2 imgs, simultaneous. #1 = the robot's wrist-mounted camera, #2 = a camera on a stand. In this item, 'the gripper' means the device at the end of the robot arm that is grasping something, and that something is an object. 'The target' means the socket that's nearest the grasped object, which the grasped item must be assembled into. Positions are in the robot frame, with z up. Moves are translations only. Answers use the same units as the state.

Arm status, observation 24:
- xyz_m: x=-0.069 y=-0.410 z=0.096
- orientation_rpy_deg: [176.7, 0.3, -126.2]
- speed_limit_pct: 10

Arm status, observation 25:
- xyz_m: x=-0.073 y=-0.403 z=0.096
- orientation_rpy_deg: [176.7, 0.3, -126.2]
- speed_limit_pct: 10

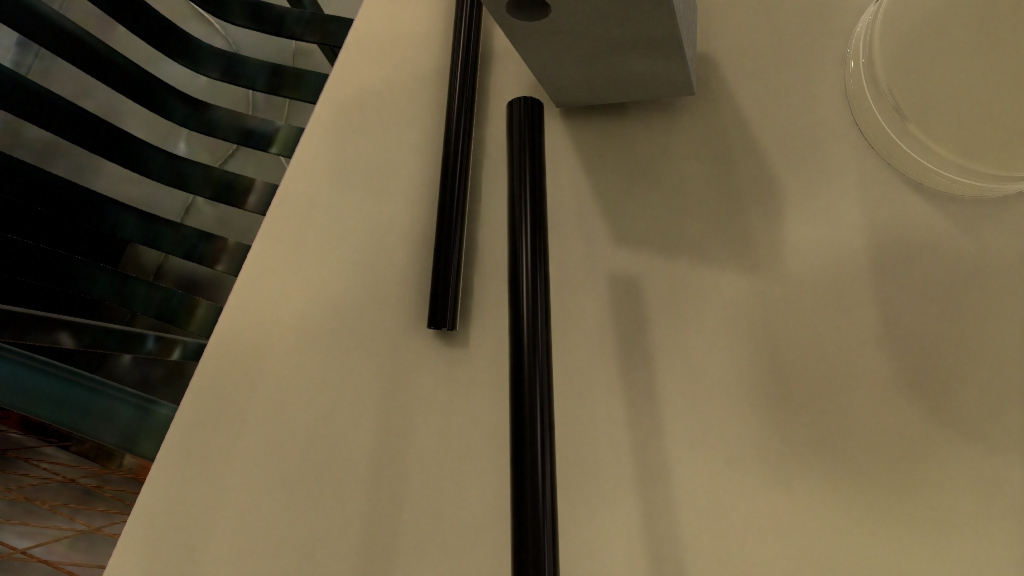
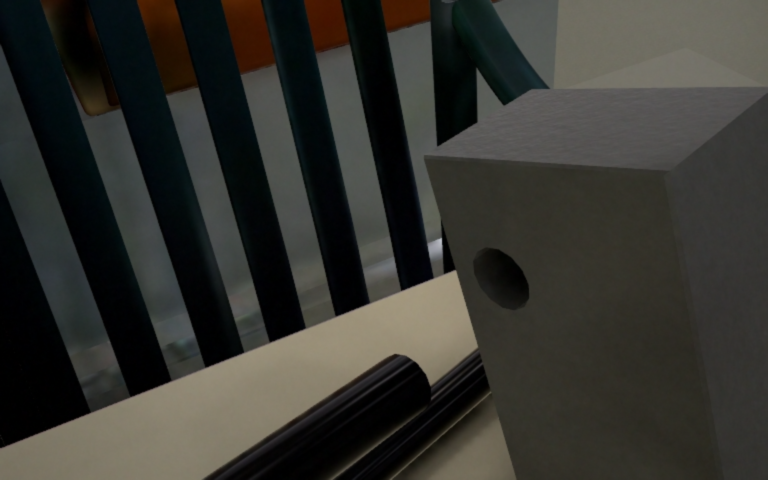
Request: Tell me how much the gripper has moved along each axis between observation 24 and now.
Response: x=-0.004 y=0.007 z=0.000

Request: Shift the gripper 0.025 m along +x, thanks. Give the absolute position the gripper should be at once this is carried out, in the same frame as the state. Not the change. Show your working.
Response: Now at x=-0.073 y=-0.403 z=0.096
Move by x=0.025 y=0.000 z=0.000
x: -0.073 + 0.025 = -0.048
y: -0.403 + 0.000 = -0.403
z: 0.096 + 0.000 = 0.096
Final answer: x=-0.048 y=-0.403 z=0.096
